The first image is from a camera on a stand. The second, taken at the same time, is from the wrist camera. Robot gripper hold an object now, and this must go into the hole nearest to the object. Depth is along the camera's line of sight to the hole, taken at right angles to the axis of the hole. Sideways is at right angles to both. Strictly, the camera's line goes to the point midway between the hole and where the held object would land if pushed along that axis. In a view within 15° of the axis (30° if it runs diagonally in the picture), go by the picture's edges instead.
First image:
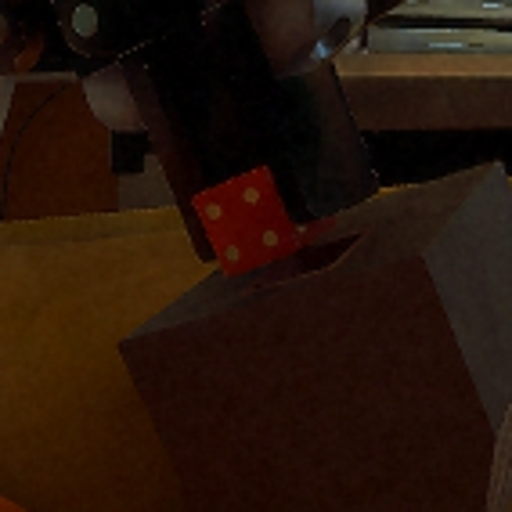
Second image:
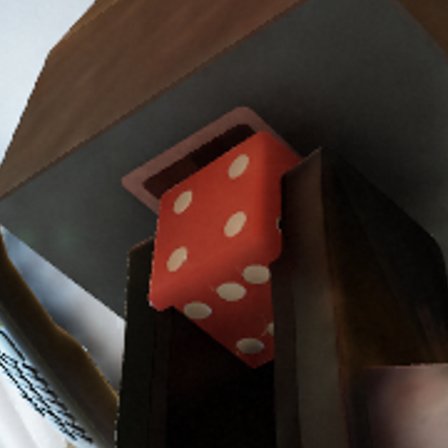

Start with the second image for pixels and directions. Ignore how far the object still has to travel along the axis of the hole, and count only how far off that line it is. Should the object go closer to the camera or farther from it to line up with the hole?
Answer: Farther

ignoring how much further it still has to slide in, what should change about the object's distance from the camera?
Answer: make it farther

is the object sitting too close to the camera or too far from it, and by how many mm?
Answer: too close to the camera, 3 mm

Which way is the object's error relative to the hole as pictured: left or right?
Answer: Right

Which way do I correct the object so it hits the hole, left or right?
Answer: left

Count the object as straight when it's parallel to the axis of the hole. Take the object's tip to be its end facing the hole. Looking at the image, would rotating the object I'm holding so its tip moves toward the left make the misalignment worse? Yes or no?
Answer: Yes

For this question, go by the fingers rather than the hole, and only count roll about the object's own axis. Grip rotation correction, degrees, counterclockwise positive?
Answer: -4°
